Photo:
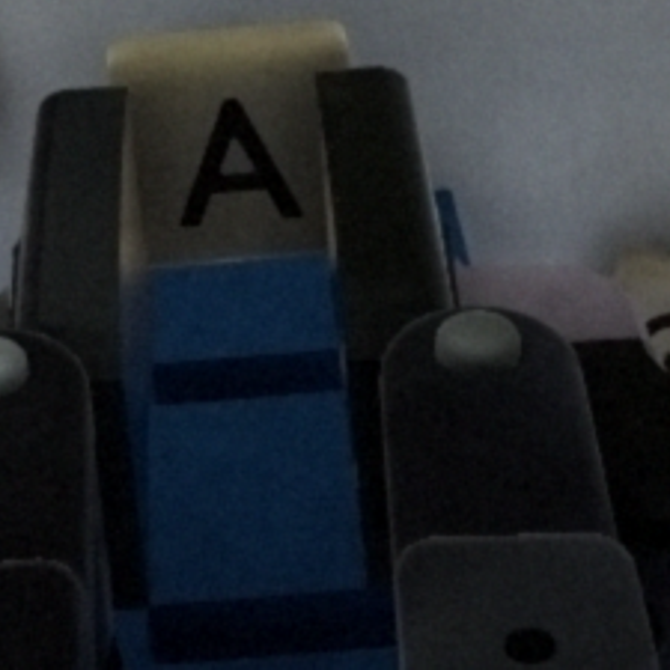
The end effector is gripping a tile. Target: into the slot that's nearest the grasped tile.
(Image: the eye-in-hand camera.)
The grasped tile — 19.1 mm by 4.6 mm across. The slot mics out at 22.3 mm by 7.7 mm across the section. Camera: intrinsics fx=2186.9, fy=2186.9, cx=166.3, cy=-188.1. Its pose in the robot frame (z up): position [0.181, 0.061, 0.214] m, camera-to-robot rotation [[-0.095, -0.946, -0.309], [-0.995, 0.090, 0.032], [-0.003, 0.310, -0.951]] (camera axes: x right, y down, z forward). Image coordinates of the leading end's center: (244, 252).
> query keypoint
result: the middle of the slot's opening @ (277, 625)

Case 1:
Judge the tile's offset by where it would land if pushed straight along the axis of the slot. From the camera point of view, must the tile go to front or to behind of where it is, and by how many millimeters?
To front, 3.9 mm
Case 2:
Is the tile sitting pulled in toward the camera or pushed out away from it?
Pushed out away from the camera, 3.9 mm.
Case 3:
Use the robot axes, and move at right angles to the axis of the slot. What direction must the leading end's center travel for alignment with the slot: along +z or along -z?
+z
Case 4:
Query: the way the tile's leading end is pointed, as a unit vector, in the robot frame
[-1.00, 0.00, -0.01]
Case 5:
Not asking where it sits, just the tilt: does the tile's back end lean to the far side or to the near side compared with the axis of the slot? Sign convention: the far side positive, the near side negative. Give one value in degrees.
-0.3
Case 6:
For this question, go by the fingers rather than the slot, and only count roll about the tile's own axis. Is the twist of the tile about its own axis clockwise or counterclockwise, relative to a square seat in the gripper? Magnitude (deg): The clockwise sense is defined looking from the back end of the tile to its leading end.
1.9 degrees counterclockwise
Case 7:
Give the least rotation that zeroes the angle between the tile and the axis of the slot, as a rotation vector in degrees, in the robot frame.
[0, 0, 0]
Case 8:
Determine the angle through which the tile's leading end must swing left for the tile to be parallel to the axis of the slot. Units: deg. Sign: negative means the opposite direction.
-0.3
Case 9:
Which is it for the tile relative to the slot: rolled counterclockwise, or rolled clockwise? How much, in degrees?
0.9 degrees counterclockwise
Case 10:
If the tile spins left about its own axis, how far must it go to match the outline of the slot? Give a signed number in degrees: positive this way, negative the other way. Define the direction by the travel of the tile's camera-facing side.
0.9
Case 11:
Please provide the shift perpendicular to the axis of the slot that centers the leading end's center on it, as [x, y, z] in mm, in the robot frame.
[0.0, 0.2, 3.9]
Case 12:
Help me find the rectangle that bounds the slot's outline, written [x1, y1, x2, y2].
[146, 585, 413, 666]
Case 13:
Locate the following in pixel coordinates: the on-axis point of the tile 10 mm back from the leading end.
(235, 142)
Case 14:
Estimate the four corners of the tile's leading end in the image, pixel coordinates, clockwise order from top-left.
(128, 248), (358, 228), (364, 256), (128, 276)
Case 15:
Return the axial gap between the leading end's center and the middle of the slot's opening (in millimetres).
33.6
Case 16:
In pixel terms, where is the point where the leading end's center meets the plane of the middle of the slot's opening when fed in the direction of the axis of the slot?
(277, 595)
